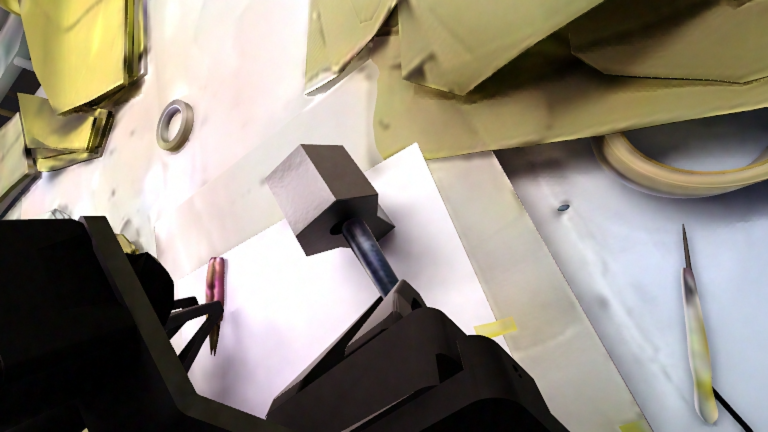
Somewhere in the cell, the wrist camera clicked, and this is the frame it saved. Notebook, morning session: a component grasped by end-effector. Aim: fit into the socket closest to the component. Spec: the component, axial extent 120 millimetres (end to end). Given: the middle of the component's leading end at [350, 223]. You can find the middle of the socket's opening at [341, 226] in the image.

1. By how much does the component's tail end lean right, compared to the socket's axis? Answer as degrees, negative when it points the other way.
-1.0
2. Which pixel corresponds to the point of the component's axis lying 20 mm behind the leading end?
[366, 249]
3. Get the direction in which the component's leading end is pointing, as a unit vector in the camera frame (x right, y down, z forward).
[-0.52, -0.76, 0.38]
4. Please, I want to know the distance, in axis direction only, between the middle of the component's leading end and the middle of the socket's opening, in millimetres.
1.3
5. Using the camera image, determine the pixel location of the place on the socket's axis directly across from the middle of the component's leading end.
[342, 228]
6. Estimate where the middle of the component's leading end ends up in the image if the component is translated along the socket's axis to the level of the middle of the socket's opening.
[349, 222]
